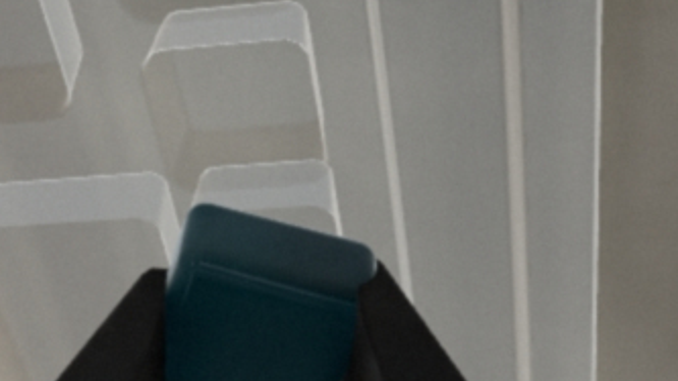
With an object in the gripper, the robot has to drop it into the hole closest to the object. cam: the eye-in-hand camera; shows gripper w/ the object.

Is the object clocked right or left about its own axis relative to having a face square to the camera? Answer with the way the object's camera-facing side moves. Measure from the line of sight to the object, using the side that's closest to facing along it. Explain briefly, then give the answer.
Across its leading end, its midline runs from (171, 258) to (349, 303)
Square to the camera, that would run from (169, 272) to (353, 289)
So it's rolled about 12° right
Final answer: right
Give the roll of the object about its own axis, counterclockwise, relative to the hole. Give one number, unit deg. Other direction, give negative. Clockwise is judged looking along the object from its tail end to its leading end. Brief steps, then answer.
Across its leading end, its midline runs from (171, 258) to (349, 303)
Matched to the hole, that would run from (171, 287) to (353, 274)
So it's rolled about 25° clockwise
Final answer: -25
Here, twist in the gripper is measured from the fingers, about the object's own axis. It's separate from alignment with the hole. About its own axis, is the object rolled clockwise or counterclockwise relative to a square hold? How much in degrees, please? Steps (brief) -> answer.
Across its leading end, its midline runs from (171, 258) to (349, 303)
Square in the fingers, that would run from (169, 274) to (353, 287)
So it's rolled about 14° clockwise
Final answer: 14 deg clockwise
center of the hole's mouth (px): (235, 120)
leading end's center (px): (261, 281)
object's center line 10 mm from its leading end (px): (254, 352)
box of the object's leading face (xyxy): [151, 190, 379, 362]
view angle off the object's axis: 45 deg
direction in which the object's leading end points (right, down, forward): [0.06, -0.54, 0.84]
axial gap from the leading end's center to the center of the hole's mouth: 28.5 mm
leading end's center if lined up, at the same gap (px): (209, 276)
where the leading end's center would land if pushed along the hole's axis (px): (278, 123)
